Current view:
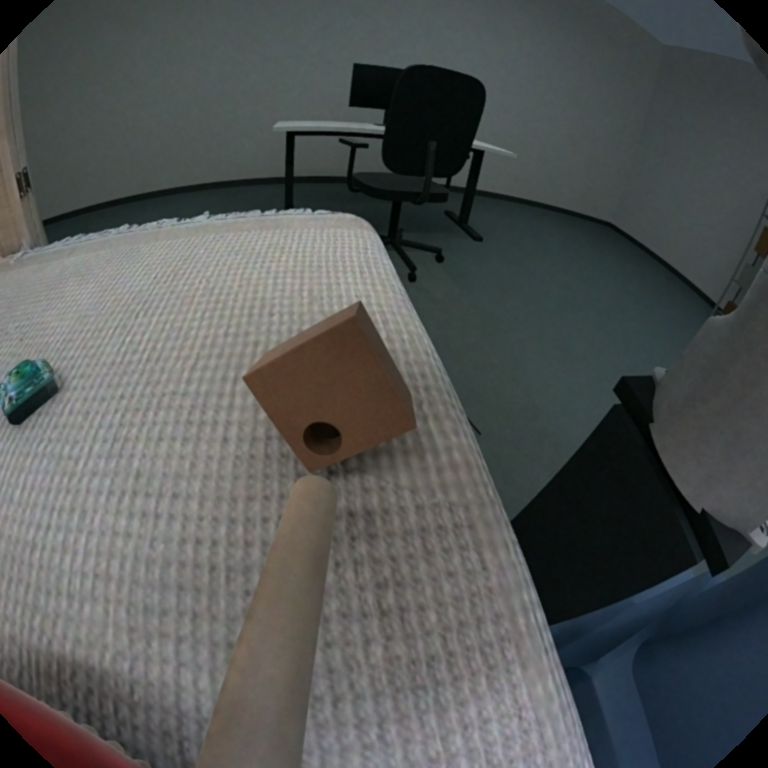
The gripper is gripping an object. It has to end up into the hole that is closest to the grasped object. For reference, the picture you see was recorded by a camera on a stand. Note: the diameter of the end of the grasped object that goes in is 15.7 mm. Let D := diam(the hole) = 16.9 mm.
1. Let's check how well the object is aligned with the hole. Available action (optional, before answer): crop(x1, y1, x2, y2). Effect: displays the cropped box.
crop(200, 360, 450, 610)
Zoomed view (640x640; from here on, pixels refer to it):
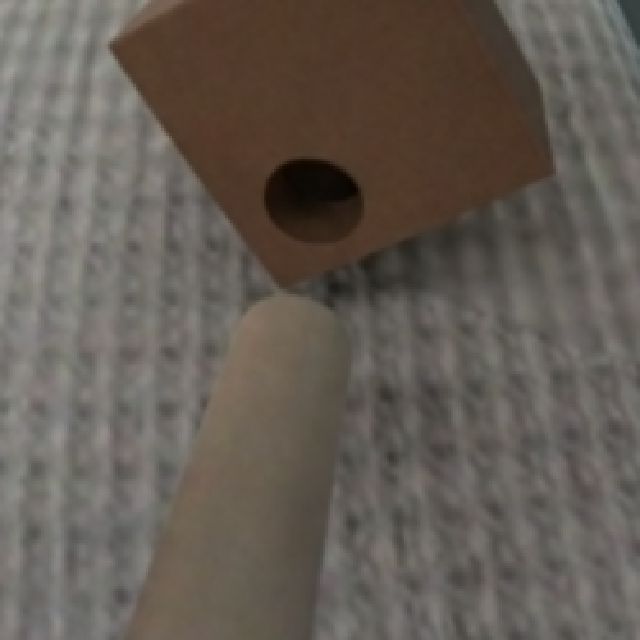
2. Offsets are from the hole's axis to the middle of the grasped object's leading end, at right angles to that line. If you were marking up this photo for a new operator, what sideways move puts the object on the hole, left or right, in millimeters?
Left, 3 mm
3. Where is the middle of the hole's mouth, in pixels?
(313, 202)
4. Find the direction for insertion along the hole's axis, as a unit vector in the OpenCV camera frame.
[0.00, -0.39, 0.92]
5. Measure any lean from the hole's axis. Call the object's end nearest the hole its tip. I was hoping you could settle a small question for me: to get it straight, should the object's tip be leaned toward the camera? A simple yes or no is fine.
Yes
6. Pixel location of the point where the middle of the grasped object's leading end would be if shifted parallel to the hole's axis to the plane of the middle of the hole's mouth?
(330, 200)
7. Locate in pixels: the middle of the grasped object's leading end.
(296, 338)
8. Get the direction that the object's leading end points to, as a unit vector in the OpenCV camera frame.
[-0.03, -0.25, 0.97]
